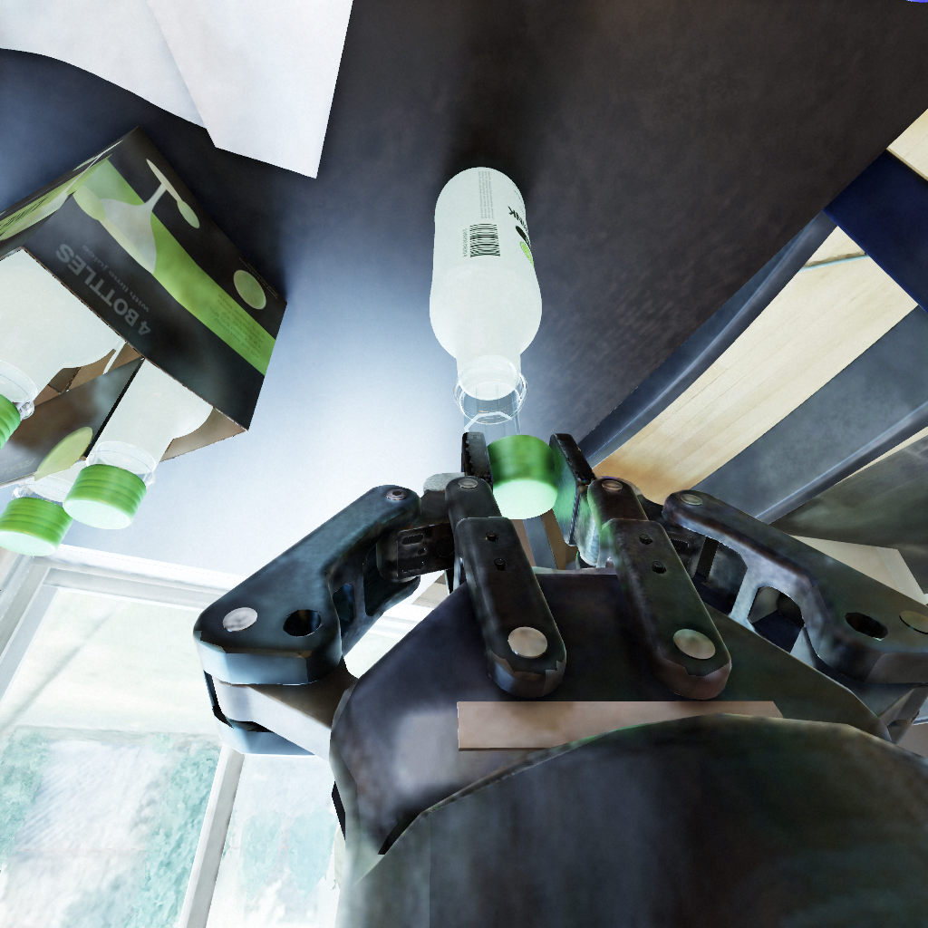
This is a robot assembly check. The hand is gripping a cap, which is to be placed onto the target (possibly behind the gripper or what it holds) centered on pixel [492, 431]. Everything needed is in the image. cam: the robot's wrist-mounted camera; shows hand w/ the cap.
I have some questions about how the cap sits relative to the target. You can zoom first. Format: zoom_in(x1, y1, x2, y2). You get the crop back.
zoom_in(440, 370, 590, 520)
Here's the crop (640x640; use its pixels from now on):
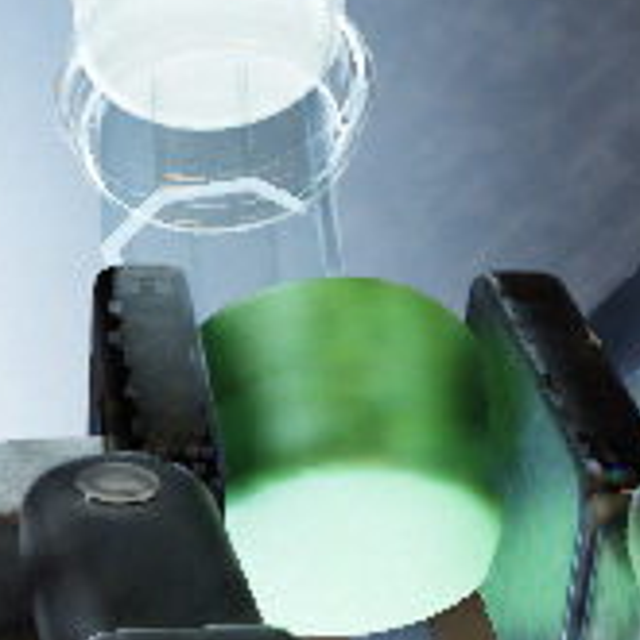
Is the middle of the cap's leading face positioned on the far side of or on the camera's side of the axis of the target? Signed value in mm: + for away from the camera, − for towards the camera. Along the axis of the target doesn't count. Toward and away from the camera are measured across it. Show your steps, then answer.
Leading end at (324, 374), target at (223, 261)
Gap along the axis ≈ 10.2 mm
Pushed straight on, it lands at (315, 279)
Its miss has a component of 25.5 px away from the camera
Scale that way ≈ 7.88 px/mm
Offset = 25.5 / 7.88 = 3.2 mm
=> 3.2
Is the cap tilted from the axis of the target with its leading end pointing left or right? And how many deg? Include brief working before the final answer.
Leading end at (324, 374)
10 mm back along its center line: (334, 474)
If it were straight, that would be at (333, 475)
The difference has a component of 1.1 px right
At about 12.97 px/mm, that's 1.1 / 12.97 = 0.1 mm
Its back end leans asin(0.1 / 10) = 1° that way, so its leading end points left
=> left, 1°
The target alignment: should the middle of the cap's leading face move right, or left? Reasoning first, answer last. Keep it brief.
Leading end at (324, 374), target at (223, 261)
Gap along the axis ≈ 10.2 mm
Pushed straight on, it lands at (315, 279)
Its miss has a component of 89.8 px right
Scale that way ≈ 12.11 px/mm
Offset = 89.8 / 12.11 = 7.4 mm
=> left
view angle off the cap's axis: 52°
